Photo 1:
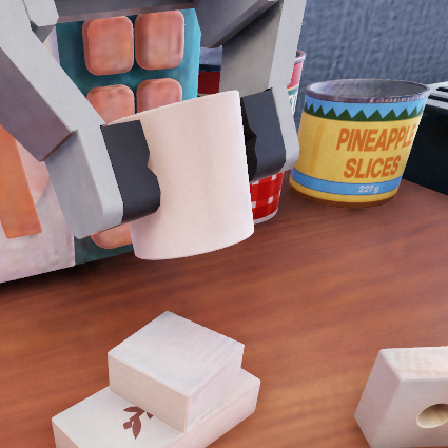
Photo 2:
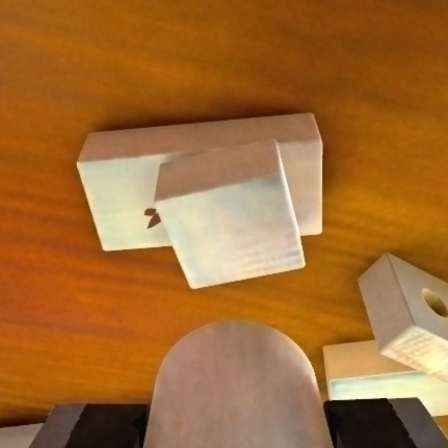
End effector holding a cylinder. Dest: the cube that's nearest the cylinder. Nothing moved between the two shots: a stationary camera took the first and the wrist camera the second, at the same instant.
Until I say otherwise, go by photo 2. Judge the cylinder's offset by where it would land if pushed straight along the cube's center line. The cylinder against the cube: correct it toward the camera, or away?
toward the camera

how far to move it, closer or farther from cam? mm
closer, 5 mm

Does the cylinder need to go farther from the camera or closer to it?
Closer to the camera, by 5 mm.

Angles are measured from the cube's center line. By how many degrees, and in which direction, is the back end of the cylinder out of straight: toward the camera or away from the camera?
19.2°, toward the camera
